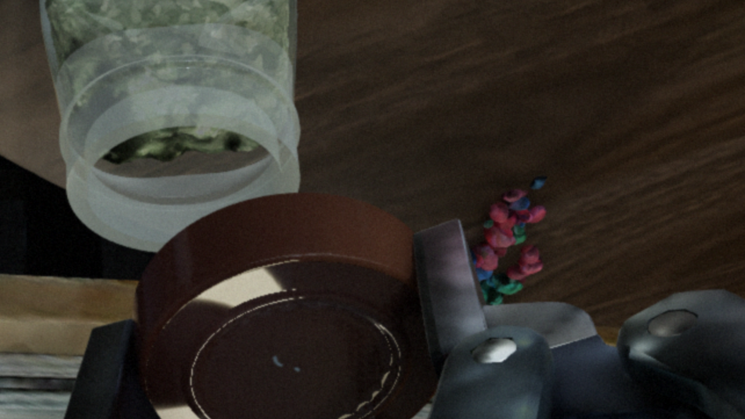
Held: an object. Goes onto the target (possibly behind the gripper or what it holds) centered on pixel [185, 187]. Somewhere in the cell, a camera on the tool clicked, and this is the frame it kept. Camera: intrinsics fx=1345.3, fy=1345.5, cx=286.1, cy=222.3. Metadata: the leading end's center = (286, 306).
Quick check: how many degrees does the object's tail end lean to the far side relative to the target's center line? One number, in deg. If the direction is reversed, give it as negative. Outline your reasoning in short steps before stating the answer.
Leading end at (286, 306)
10 mm back along its center line: (295, 357)
If it were straight, that would be at (294, 366)
The difference has a component of 7.2 px to the near side
At about 3.41 px/mm, that's 7.2 / 3.41 = 2.1 mm
Its tail end leans asin(2.1 / 10) = 12° that way, so its leading end points to the far side
Answer: -12
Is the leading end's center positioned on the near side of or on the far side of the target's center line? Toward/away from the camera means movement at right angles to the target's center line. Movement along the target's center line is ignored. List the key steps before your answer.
Leading end at (286, 306), target at (185, 187)
Gap along the axis ≈ 28.2 mm
Pushed straight on, it lands at (266, 154)
Its miss has a component of 25.2 px to the near side
Scale that way ≈ 3.77 px/mm
Offset = 25.2 / 3.77 = 6.7 mm
Answer: Near side
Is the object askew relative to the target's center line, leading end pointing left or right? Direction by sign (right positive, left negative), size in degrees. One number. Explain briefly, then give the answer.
Leading end at (286, 306)
10 mm back along its center line: (295, 357)
If it were straight, that would be at (294, 366)
The difference has a component of 1.7 px right
At about 7.08 px/mm, that's 1.7 / 7.08 = 0.2 mm
Its tail end leans asin(0.2 / 10) = 1° that way, so its leading end points left
Answer: -1
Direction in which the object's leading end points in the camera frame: [-0.13, -0.68, 0.73]
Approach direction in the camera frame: [-0.11, -0.82, 0.56]
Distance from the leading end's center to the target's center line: 15.1 mm
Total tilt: 12 degrees
